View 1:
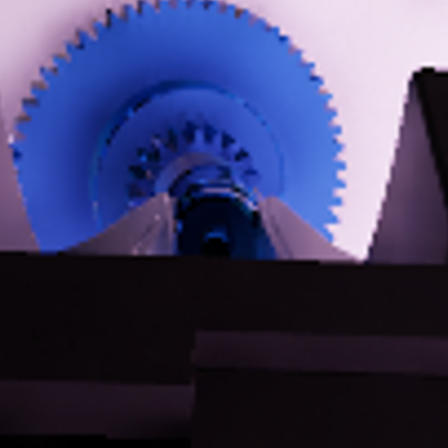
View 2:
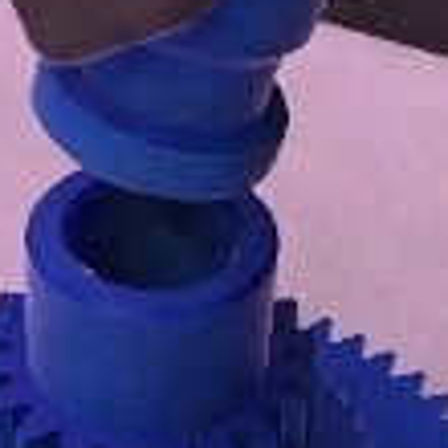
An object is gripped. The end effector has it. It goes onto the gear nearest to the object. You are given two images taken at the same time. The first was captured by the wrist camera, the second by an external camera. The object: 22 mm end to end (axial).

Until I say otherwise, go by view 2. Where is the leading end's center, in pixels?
(152, 125)
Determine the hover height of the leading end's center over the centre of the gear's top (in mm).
7
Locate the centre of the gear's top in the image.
(152, 227)
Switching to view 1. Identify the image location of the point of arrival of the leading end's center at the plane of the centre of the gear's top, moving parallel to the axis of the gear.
(208, 220)
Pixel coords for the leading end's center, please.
(217, 232)
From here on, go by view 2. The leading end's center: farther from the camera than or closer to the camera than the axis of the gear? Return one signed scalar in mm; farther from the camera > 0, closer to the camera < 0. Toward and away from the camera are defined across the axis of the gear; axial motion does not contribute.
0
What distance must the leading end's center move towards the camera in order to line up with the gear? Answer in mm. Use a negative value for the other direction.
0
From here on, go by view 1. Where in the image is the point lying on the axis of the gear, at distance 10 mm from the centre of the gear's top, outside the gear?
(221, 233)
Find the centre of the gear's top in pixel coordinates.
(209, 216)
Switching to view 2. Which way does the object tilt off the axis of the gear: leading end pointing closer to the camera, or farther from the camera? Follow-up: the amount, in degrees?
3.3° closer
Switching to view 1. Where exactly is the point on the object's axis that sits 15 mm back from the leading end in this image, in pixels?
(215, 244)
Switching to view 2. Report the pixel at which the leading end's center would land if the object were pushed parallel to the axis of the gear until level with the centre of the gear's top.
(148, 223)
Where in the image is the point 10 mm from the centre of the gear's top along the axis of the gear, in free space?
(158, 89)
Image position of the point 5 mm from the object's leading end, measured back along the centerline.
(176, 52)
